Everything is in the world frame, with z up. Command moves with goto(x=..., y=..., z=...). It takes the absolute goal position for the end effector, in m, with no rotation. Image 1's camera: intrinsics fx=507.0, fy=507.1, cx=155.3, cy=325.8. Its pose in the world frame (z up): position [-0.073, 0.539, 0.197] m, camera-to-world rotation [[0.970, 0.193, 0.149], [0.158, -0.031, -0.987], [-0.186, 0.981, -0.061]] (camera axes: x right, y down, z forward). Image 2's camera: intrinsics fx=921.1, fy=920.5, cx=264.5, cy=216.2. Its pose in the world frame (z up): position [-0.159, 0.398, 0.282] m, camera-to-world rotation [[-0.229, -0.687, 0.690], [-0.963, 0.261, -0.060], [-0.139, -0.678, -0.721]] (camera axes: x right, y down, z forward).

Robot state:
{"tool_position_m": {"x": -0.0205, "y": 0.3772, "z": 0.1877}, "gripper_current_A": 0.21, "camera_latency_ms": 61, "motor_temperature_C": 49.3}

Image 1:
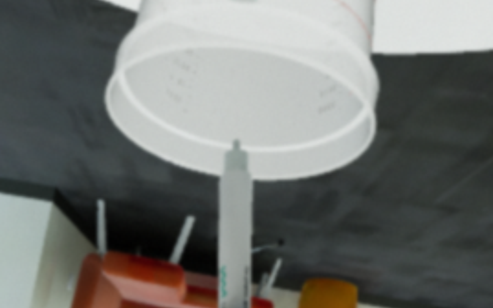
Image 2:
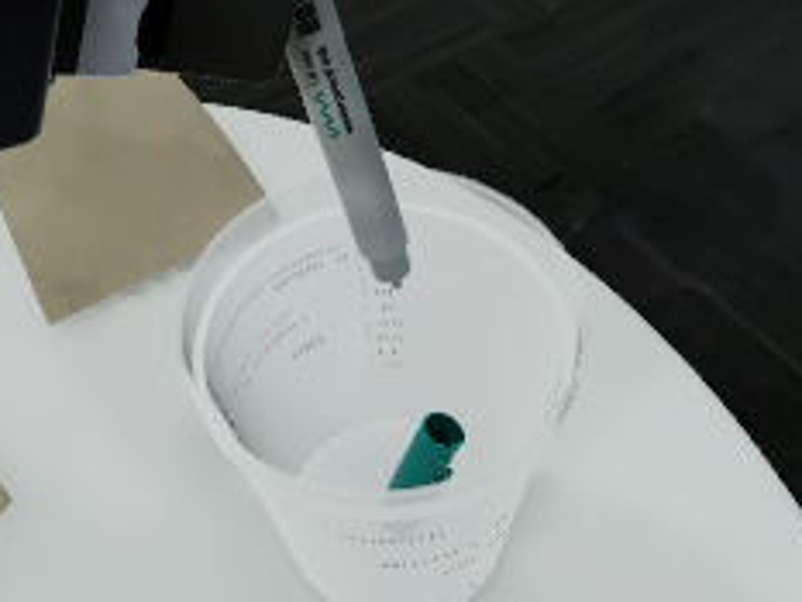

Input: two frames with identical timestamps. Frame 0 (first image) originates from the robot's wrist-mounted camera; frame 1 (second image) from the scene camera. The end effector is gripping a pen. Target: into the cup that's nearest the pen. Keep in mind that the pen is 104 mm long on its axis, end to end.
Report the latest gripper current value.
0.21 A

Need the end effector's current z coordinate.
0.1877
